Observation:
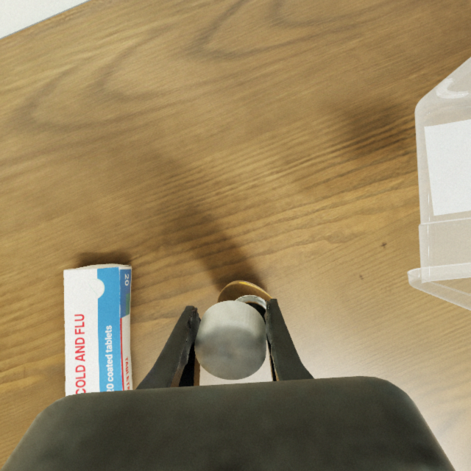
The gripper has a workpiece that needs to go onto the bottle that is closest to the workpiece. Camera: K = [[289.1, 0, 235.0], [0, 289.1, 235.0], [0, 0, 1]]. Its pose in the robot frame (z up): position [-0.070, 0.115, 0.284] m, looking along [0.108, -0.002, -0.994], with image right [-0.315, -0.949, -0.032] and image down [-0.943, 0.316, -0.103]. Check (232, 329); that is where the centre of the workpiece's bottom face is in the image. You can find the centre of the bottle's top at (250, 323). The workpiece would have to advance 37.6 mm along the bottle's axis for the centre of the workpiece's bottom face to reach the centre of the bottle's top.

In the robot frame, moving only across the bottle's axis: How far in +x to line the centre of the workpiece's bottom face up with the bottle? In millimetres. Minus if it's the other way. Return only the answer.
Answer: -7.3
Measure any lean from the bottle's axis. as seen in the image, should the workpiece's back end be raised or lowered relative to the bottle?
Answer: it should be raised.
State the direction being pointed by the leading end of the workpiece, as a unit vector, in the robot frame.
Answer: [0.37, -0.17, -0.91]
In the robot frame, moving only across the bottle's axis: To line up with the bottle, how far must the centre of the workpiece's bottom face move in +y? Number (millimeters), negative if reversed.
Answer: -6.9
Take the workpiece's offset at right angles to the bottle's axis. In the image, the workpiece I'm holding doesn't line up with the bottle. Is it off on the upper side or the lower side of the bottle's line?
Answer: upper
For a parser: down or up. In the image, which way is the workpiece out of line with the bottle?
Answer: up
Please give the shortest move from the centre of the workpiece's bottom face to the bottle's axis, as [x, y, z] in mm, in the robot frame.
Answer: [-7.3, -6.9, 0.0]
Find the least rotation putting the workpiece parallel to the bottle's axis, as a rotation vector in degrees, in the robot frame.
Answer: [10, 22, 0]
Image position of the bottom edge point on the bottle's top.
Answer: (250, 346)
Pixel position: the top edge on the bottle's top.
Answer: (250, 301)
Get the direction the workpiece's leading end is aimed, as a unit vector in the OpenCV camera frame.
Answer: [0.07, -0.31, 0.95]
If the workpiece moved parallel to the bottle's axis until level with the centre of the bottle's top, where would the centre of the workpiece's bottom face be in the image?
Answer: (235, 315)
